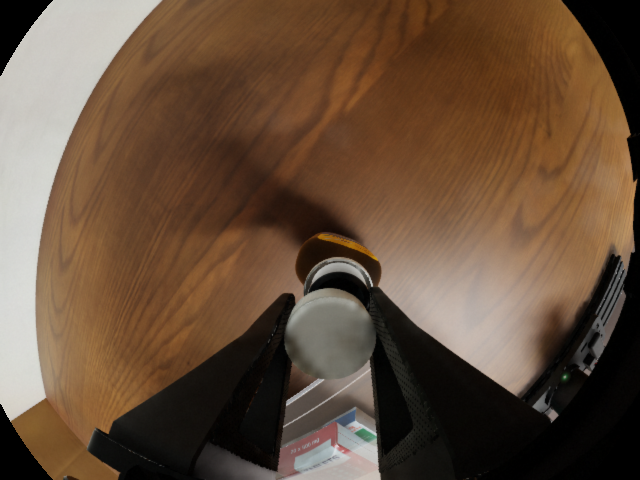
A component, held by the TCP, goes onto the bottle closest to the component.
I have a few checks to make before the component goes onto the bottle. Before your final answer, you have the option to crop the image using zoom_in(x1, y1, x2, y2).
zoom_in(270, 270, 410, 410)
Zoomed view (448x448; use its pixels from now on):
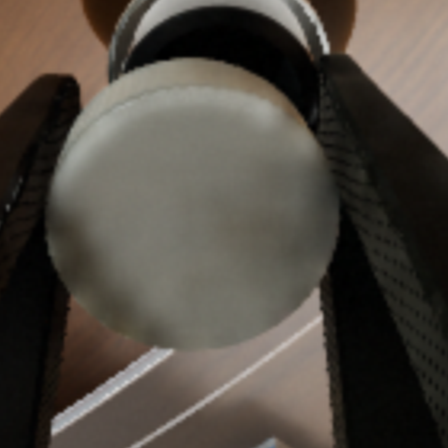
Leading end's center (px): (189, 186)
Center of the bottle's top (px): (219, 106)
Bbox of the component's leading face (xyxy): [58, 58, 319, 302]
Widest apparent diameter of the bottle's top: 208 px
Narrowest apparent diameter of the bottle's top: 192 px
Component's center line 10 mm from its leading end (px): (192, 215)
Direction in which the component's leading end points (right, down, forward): [0.01, 0.04, 1.00]
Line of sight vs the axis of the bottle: 20.4°
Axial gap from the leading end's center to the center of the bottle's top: 4.7 mm
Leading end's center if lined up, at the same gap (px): (219, 121)
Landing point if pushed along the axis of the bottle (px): (191, 169)

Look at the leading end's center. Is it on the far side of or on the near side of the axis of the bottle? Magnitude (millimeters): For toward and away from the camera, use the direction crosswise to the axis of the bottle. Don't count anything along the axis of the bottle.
Far side, 8.4 mm

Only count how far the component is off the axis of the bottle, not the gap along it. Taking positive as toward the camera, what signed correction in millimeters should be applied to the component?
+8.4 mm

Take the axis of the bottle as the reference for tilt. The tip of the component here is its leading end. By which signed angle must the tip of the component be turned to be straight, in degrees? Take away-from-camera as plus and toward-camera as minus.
-8.0°

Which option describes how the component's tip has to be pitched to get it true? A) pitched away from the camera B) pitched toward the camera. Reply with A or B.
B
